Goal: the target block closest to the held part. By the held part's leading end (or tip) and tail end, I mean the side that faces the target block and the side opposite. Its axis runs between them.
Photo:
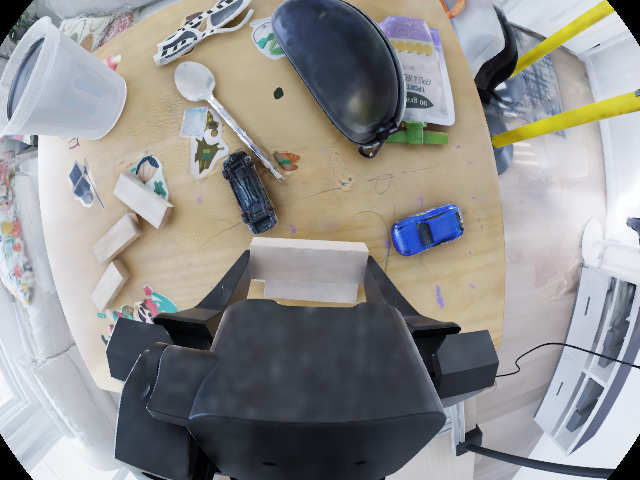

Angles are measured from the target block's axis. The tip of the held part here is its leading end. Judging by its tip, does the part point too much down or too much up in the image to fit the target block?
up
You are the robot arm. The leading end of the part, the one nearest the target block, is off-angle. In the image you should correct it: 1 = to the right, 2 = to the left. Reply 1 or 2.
1
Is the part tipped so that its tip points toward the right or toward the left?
Its tip points toward the left.
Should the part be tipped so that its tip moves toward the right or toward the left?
Its tip should move toward the right.
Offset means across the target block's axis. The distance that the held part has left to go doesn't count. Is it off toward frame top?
Yes
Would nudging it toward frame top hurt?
Yes
